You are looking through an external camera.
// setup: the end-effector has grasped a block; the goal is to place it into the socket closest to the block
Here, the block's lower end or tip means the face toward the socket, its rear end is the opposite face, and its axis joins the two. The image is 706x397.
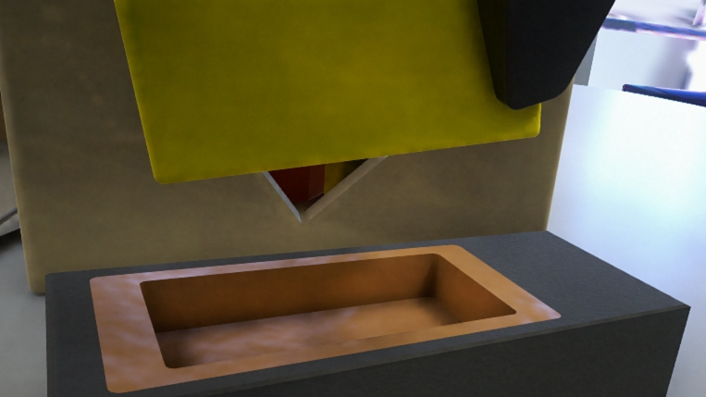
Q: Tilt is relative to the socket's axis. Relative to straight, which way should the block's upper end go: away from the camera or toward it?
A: Its upper end should go away from the camera.

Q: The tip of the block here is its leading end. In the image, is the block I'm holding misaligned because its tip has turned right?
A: Yes

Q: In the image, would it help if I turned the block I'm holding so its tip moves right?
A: No

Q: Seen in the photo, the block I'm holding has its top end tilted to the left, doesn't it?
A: Yes
